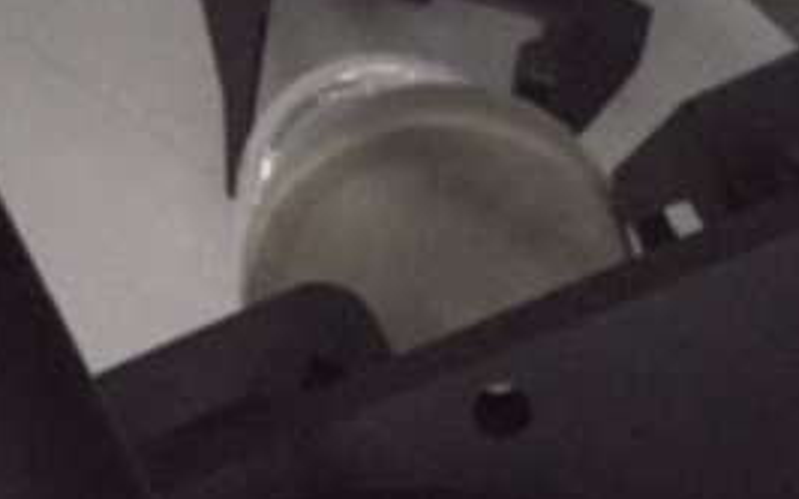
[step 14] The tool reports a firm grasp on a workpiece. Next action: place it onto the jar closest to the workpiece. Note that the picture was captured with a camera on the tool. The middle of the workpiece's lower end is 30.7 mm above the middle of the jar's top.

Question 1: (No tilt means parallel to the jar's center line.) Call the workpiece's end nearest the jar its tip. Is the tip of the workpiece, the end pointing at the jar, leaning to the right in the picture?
Yes

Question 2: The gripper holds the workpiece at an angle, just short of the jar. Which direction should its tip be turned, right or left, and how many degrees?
Left, 11 degrees

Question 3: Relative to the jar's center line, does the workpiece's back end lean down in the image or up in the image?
Down

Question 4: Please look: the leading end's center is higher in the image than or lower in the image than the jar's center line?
Lower

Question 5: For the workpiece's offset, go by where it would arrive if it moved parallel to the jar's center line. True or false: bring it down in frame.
False

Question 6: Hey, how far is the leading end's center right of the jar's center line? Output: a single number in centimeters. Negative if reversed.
0.5

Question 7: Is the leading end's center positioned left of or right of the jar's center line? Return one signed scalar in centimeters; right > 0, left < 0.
0.5

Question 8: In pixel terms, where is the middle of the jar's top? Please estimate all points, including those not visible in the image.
[398, 211]

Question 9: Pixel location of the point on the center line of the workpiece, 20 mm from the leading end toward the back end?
[439, 312]

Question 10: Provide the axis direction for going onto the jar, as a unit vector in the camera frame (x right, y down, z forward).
[-0.22, -0.15, 0.96]

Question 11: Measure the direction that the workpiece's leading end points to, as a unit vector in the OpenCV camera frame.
[-0.03, -0.35, 0.93]

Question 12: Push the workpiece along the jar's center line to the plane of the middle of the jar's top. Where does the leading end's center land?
[417, 247]
